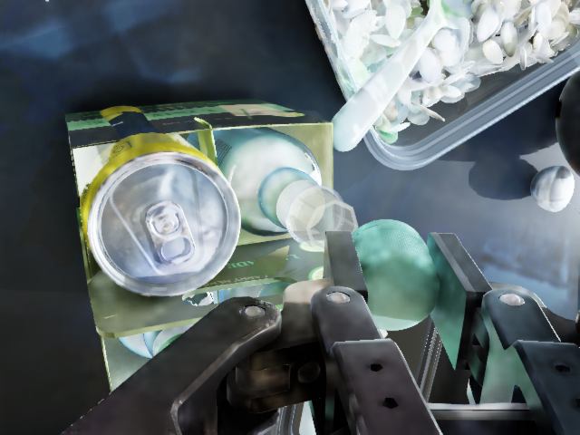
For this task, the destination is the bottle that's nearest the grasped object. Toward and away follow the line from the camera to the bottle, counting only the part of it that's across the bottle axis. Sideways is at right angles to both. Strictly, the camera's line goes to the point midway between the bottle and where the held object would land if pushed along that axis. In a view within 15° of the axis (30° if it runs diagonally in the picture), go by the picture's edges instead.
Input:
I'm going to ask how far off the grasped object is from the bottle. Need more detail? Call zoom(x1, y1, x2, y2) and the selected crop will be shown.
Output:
zoom(270, 130, 470, 330)
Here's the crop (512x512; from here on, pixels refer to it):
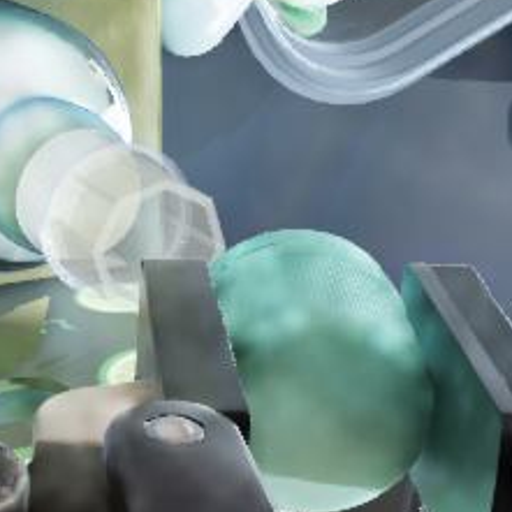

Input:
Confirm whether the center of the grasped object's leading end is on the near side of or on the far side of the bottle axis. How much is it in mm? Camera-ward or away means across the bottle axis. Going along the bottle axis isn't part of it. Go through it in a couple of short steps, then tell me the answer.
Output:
Leading end at (288, 324), bottle at (160, 250)
Gap along the axis ≈ 38.4 mm
Pushed straight on, it lands at (152, 233)
Its miss has a component of 15.9 px to the near side
Scale that way ≈ 6.14 px/mm
Offset = 15.9 / 6.14 = 2.6 mm
Answer: 2.6 mm to the near side

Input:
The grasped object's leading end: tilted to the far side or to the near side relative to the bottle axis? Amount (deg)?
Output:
12° to the far side

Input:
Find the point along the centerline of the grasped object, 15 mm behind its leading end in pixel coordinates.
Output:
(310, 391)

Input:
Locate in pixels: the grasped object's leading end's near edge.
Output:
(210, 263)

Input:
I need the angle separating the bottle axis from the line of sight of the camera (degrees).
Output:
31

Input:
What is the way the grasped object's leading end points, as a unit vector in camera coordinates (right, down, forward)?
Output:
[-0.01, -0.42, 0.91]

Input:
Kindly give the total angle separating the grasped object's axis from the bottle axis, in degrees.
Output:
22
